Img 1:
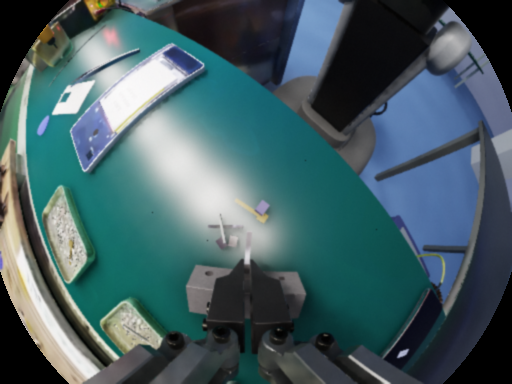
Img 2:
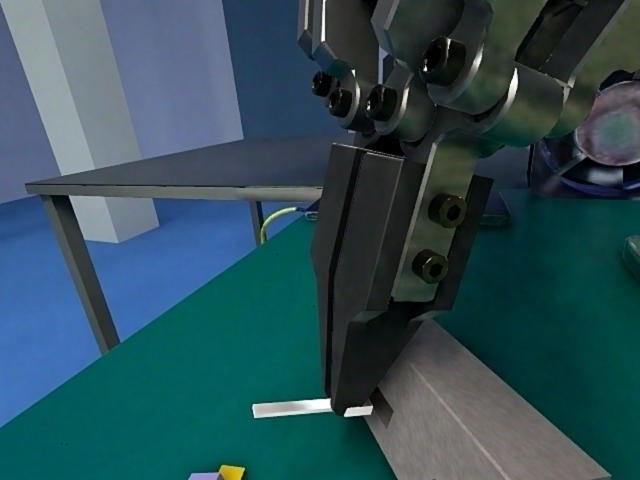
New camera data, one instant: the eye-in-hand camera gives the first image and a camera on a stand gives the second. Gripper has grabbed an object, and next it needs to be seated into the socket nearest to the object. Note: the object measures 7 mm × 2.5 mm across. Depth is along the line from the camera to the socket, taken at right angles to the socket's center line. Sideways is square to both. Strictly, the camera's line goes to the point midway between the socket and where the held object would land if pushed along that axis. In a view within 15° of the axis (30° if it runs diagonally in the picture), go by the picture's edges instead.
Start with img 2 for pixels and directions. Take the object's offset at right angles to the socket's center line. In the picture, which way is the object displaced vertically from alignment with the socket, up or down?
Up
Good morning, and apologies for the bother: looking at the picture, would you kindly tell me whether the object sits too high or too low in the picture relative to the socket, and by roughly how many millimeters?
Too high, by 1.3 mm
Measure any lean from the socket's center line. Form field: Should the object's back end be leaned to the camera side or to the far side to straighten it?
The back end should be leaned 2° to the camera side.
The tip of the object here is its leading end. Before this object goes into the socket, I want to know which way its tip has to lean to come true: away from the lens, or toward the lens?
Away from the lens
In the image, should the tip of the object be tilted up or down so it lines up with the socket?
down
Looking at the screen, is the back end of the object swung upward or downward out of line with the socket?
downward
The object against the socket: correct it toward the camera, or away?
away
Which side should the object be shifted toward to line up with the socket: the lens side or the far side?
the far side
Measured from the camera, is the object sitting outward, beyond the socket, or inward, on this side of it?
Inward
